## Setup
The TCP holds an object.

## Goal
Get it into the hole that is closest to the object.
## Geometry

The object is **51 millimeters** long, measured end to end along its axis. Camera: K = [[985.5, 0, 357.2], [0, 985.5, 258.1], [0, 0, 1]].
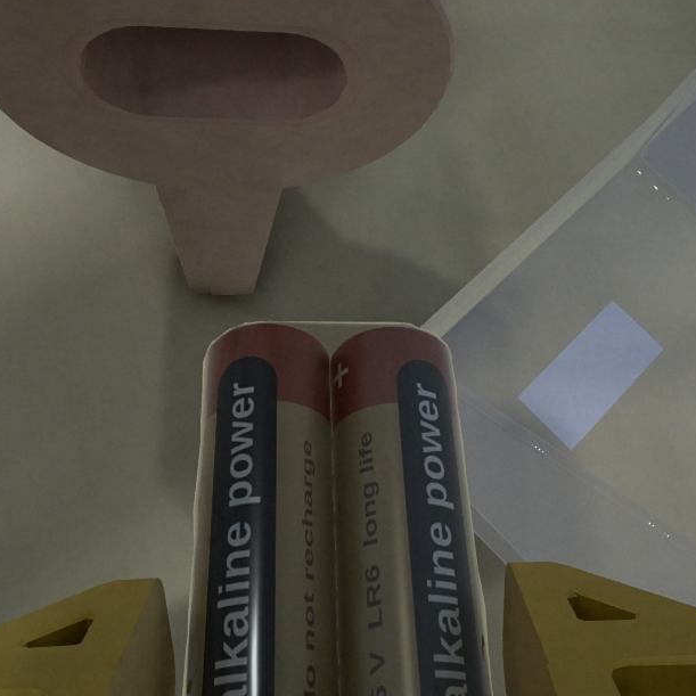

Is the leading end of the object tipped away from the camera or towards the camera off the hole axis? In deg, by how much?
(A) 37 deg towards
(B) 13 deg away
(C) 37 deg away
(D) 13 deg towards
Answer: B
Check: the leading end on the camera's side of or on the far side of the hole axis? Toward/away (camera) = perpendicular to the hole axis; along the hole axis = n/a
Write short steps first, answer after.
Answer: Leading end at [330, 346], hole at [215, 77]
Gap along the axis ≈ 34.1 mm
Pushed straight in, it lands at [326, 100]
Its miss has a component of 21.1 px away from the camera
Scale that way ≈ 4.54 px/mm
Offset = 21.1 / 4.54 = 4.6 mm
Answer: Far side
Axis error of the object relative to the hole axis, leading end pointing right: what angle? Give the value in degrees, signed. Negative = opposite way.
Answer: 0
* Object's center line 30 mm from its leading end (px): [338, 604]
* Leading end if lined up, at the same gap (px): [205, 331]
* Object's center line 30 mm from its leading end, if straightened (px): [335, 620]
